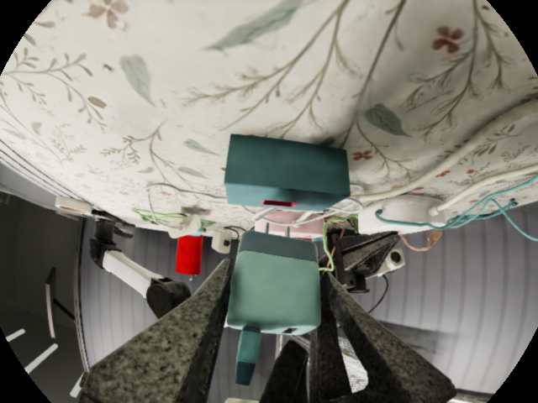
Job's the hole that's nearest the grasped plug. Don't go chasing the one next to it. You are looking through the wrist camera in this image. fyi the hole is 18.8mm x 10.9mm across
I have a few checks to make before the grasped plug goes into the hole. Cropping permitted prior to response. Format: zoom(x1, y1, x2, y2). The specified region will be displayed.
zoom(210, 170, 340, 300)
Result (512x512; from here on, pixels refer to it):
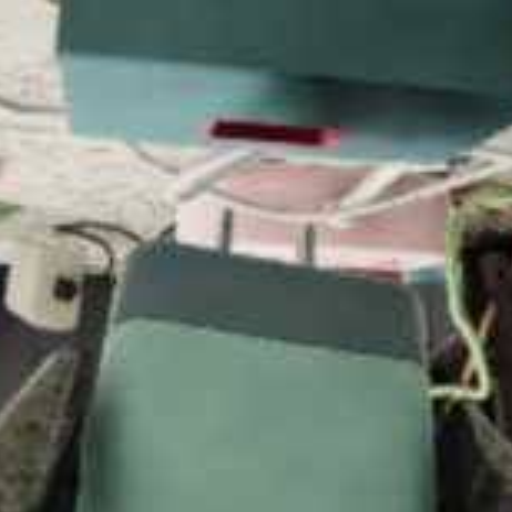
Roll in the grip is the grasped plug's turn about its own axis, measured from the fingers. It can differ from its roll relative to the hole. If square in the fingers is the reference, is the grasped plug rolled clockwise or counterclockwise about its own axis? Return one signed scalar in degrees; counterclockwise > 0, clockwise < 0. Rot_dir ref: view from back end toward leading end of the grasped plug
-2.8
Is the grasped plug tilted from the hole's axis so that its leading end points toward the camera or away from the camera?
Away
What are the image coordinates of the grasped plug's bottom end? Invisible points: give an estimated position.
(265, 224)
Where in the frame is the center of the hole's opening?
(272, 133)
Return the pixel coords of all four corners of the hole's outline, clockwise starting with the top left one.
(217, 120), (339, 130), (321, 146), (208, 137)
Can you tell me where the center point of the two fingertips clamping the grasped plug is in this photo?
(264, 429)
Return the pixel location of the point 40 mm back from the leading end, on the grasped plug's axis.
(252, 462)
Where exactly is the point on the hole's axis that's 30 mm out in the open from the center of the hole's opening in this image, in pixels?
(264, 325)
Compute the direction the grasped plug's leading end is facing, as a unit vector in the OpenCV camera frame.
[0.06, -0.68, 0.73]
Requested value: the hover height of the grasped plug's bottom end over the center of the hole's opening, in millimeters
14.2 mm
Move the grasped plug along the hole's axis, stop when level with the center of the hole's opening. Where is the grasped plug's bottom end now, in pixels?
(269, 135)
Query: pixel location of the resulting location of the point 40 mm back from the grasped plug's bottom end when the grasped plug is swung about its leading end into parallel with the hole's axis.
(253, 480)
